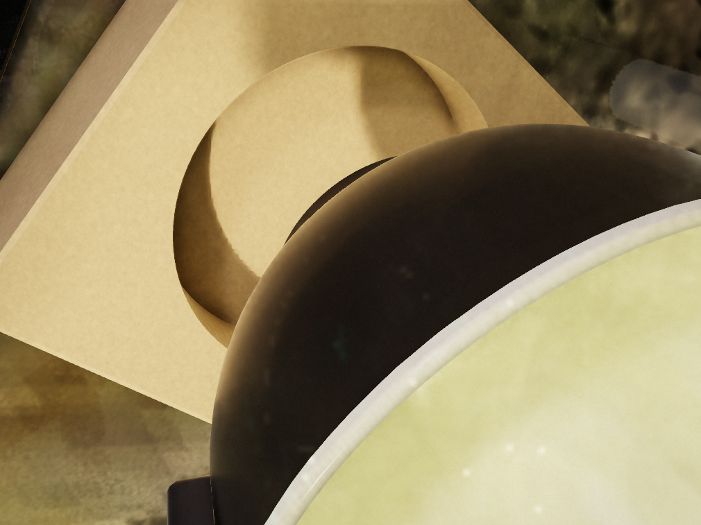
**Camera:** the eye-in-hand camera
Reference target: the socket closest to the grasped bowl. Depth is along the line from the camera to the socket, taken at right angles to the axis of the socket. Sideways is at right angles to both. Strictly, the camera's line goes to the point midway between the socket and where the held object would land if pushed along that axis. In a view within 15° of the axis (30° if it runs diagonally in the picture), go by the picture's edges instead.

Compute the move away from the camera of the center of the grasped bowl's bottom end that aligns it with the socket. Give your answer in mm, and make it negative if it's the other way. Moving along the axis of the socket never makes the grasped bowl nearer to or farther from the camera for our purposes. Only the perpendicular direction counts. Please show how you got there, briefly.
Leading end at (387, 260), socket at (348, 223)
Gap along the axis ≈ 38.8 mm
Pushed straight in, it lands at (320, 196)
Its miss has a component of 38.9 px toward the camera
Scale that way ≈ 3.38 px/mm
Offset = 38.9 / 3.38 = 11.5 mm
=> 11.5
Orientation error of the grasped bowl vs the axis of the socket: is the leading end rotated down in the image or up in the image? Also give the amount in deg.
up, 6 deg
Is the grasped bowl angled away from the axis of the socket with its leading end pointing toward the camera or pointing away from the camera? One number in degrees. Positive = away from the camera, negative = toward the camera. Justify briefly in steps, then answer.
Leading end at (387, 260)
50 mm back along its center line: (521, 431)
If it were straight, that would be at (521, 387)
The difference has a component of 36.3 px away from the camera
At about 4.03 px/mm, that's 36.3 / 4.03 = 9.0 mm
Its back end leans asin(9.0 / 50) = 10° that way, so its leading end points toward the camera
=> -10
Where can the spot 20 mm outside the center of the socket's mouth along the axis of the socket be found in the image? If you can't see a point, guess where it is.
(381, 254)
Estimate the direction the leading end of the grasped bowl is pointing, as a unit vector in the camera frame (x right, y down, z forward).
[-0.42, -0.58, 0.69]
